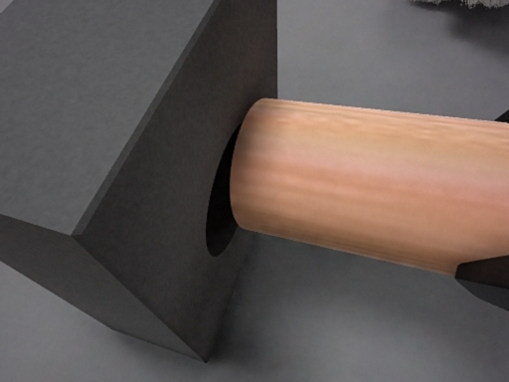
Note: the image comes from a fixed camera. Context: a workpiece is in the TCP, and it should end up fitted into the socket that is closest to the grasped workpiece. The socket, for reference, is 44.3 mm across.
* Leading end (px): (257,164)
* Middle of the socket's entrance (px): (233,189)
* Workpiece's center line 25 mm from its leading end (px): (331,176)
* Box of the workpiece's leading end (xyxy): [229, 98, 279, 228]
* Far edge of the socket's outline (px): (249,190)
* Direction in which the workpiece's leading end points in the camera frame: [-0.92, -0.17, 0.34]
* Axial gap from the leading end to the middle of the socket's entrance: 4.2 mm
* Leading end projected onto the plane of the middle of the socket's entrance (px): (245,161)
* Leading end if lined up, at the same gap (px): (246,192)
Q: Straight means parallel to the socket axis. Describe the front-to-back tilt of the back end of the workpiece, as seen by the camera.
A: Leaning toward the camera
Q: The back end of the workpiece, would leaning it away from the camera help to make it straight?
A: Yes
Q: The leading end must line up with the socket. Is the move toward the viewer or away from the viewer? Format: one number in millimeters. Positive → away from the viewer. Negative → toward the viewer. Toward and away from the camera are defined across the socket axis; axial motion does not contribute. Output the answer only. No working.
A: -6.3
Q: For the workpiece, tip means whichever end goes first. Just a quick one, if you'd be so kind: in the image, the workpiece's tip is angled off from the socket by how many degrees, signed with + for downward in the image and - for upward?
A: +4°
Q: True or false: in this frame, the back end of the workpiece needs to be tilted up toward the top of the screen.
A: False
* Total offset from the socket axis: 11.5 mm
